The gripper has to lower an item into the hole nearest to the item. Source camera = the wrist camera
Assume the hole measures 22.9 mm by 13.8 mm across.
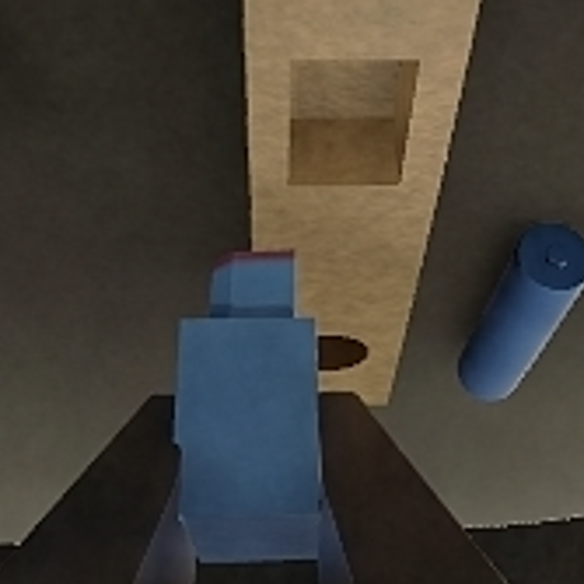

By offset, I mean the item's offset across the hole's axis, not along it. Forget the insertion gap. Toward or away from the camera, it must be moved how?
Toward the camera
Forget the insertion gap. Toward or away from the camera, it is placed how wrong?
Too far away from the camera
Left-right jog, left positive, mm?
-10.4 mm
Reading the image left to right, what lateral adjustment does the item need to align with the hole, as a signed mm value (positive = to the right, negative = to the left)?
+10.4 mm
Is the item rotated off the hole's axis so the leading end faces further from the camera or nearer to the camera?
nearer
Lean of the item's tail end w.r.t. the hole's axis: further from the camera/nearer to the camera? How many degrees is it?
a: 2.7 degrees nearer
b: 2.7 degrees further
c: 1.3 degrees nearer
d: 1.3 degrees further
b
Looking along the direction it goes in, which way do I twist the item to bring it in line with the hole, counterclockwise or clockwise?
Twist it 2.9° clockwise.
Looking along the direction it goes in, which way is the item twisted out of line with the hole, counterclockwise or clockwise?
It's twisted 2.9° counterclockwise out of line.
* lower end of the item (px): (257, 288)
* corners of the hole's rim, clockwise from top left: (289, 59), (420, 59), (399, 185), (287, 186)
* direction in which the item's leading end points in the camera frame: [-0.01, -0.81, 0.58]
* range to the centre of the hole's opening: 11.2 cm
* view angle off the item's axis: 63.3 degrees
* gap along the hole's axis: 19.1 mm
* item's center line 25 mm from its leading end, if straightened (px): (256, 519)
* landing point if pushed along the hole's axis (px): (258, 144)
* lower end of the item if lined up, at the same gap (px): (358, 273)
